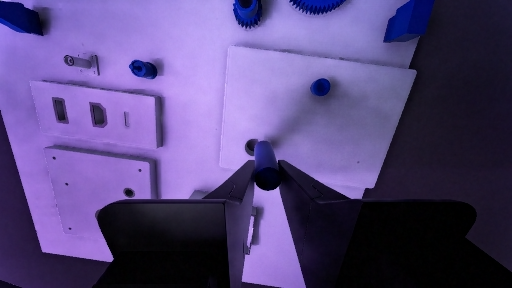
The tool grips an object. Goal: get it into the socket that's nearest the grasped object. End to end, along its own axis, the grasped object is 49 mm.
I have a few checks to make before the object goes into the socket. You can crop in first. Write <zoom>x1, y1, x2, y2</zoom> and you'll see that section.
<zoom>220, 120, 320, 220</zoom>
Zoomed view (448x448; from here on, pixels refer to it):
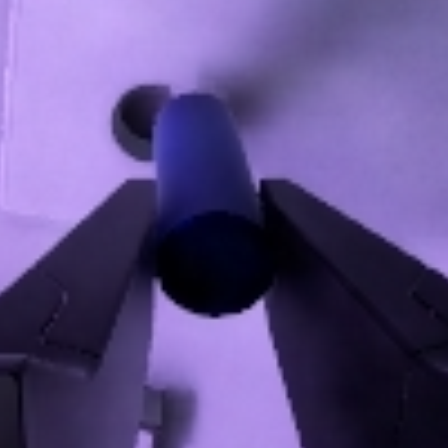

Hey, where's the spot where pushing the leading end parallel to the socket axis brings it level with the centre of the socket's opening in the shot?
(195, 116)

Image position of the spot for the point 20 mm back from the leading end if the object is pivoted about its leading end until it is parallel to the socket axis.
(194, 165)

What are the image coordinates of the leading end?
(195, 129)

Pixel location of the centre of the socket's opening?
(152, 124)

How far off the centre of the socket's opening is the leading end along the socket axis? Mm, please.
Hard to tell at this size: roughly 2 to 18 mm. A closer look would help.

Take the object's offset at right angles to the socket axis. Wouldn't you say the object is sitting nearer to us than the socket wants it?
Yes

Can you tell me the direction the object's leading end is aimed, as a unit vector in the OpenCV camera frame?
[-0.01, -0.33, 0.94]

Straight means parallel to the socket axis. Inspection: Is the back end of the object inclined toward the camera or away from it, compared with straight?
The back end is inclined 3.2° away from the camera.

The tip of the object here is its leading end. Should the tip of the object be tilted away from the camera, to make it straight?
Yes

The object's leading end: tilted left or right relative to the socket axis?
Left
